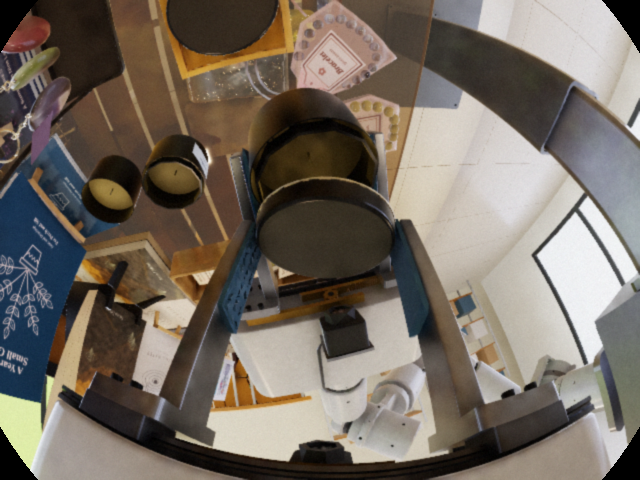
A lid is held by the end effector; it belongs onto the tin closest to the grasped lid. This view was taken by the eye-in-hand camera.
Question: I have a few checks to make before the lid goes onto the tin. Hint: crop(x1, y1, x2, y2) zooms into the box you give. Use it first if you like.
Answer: crop(250, 100, 460, 310)
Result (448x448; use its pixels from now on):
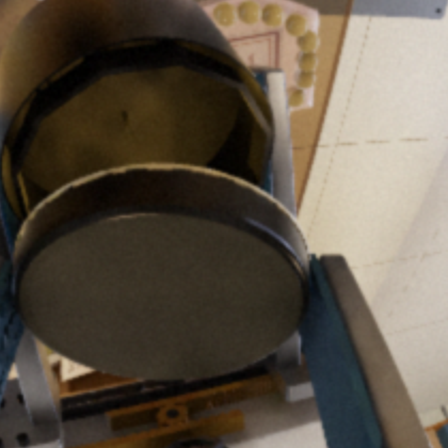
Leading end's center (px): (161, 276)
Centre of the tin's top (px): (146, 179)
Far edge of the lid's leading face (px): (186, 350)
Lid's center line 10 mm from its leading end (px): (160, 312)
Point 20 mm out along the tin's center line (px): (169, 244)
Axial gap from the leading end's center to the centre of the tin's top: 13.9 mm
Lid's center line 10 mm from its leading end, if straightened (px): (172, 311)
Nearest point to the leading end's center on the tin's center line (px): (162, 223)
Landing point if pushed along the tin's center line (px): (147, 233)
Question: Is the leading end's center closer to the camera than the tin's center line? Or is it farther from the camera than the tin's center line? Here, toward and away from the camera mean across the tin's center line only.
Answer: Farther
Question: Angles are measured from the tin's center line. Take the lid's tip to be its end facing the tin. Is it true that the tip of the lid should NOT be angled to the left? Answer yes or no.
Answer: no
